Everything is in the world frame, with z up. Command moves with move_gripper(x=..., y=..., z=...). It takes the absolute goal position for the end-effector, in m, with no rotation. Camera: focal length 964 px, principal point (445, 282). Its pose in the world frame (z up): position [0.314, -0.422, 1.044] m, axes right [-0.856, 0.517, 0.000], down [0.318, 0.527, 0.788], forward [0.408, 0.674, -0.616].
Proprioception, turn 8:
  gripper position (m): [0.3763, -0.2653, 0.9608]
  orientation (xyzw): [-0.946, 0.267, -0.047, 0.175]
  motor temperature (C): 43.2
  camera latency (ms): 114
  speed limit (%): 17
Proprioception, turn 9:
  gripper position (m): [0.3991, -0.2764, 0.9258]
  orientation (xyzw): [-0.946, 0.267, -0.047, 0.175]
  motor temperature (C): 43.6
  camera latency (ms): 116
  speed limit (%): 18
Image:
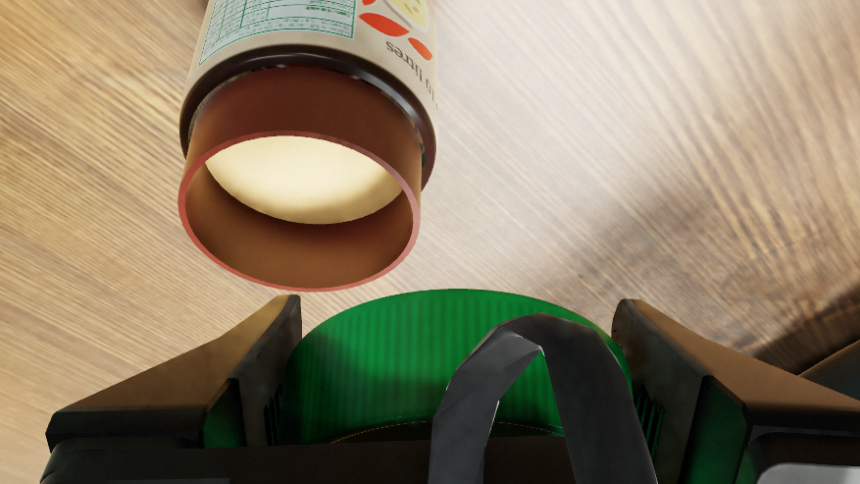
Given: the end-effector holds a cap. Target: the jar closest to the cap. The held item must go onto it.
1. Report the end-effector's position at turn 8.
[0.3763, -0.2653, 0.9608]
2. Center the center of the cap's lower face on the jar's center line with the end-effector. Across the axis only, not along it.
move_gripper(x=0.4389, y=-0.2840, z=0.9258)
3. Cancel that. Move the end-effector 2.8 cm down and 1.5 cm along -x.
move_gripper(x=0.3841, y=-0.2764, z=0.8978)
